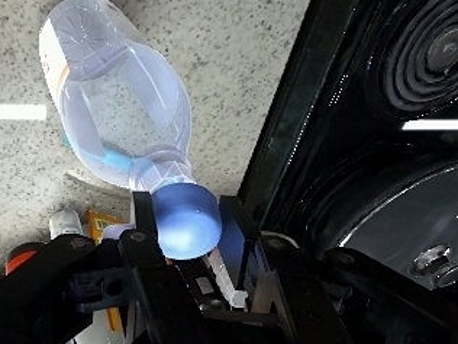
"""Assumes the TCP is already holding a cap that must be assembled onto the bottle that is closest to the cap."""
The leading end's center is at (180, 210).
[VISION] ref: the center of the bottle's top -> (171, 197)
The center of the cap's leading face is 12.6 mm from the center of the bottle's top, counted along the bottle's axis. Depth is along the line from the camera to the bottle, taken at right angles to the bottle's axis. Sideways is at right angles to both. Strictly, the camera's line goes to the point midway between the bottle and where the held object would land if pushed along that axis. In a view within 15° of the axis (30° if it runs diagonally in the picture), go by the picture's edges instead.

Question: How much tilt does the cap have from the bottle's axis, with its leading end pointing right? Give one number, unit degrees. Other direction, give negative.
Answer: +14
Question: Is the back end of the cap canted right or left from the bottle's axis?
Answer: left
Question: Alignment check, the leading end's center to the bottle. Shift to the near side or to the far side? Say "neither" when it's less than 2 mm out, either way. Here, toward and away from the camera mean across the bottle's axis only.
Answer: far side
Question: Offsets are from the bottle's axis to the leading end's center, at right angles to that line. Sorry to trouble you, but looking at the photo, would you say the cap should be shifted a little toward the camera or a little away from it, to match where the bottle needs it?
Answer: away
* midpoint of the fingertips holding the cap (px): (182, 213)
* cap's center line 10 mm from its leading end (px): (183, 227)
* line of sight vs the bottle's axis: 45°
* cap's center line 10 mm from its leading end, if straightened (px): (189, 226)
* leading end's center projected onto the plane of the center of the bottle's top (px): (170, 192)
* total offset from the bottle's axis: 3 mm
